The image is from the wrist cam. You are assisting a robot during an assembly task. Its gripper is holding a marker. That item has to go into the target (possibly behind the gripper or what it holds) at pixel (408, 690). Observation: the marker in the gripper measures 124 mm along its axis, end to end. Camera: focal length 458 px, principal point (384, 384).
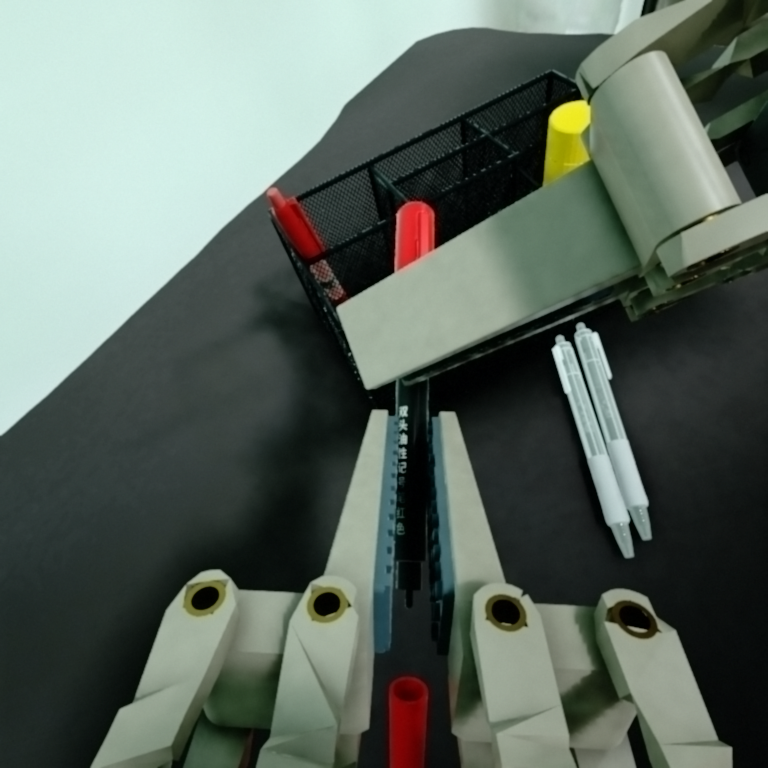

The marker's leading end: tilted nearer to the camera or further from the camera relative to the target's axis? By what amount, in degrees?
21° nearer
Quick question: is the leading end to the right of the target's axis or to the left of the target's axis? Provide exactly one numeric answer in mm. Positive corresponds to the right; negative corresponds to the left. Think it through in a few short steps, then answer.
Leading end at (408, 608), target at (408, 690)
Gap along the axis ≈ 19.9 mm
Pushed straight in, it lands at (407, 683)
Its miss has a component of 1.5 px to the left
Scale that way ≈ 3.91 px/mm
Offset = 1.5 / 3.91 = 0.4 mm
Answer: -0.4
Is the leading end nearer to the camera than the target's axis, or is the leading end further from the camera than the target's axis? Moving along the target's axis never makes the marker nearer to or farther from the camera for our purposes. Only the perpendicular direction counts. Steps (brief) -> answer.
Leading end at (408, 608), target at (408, 690)
Gap along the axis ≈ 19.9 mm
Pushed straight in, it lands at (407, 683)
Its miss has a component of 6.5 px further from the camera
Scale that way ≈ 2.72 px/mm
Offset = 6.5 / 2.72 = 2.4 mm
Answer: further
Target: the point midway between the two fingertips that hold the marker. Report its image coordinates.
(412, 448)
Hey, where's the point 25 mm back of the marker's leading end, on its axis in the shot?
(410, 508)
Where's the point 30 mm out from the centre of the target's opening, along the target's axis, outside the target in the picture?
(410, 574)
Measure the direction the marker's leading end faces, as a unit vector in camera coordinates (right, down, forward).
[-0.04, 0.94, -0.33]
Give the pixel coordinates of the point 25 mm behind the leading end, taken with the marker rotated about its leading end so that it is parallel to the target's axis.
(410, 512)
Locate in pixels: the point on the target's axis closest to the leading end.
(410, 613)
